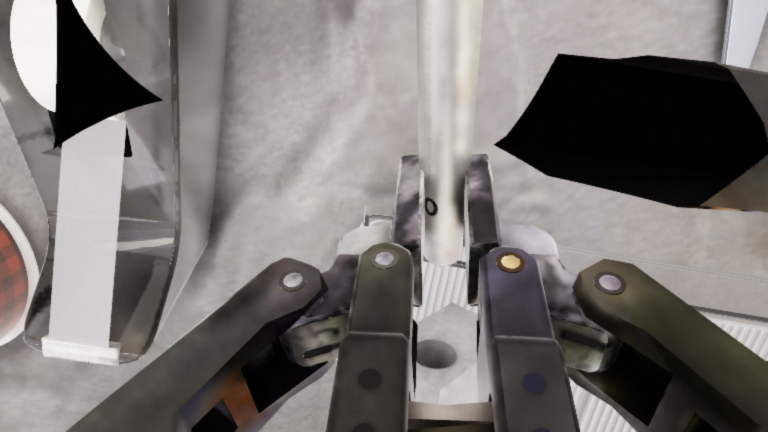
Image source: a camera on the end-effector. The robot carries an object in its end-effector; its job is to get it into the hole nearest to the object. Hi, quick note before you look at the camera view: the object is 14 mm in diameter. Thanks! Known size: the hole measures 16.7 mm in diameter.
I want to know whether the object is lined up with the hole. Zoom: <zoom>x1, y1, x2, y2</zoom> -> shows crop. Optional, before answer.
<zoom>240, 90, 580, 430</zoom>
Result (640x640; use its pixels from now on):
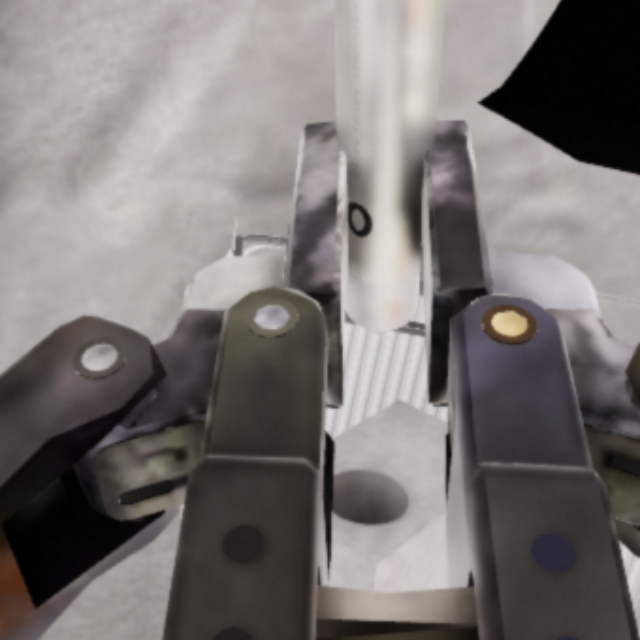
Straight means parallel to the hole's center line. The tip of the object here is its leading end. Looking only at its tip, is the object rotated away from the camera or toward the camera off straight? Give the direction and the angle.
Away from the camera, 26.7°
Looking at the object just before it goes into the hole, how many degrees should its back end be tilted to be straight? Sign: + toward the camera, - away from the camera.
-26.7°
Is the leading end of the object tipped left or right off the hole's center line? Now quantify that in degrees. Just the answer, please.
2.7° right
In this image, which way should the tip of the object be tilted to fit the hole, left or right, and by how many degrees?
Left, 2.7 degrees
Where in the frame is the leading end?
x=380, y=331
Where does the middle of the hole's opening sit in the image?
x=364, y=496
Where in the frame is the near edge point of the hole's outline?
x=361, y=523
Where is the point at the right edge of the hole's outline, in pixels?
x=408, y=502
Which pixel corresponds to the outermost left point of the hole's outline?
x=321, y=490
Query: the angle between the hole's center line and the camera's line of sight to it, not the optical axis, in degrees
54.2
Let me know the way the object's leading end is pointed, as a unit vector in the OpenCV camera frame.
[0.07, 0.68, 0.73]
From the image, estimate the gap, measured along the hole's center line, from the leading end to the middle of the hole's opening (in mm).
35.2
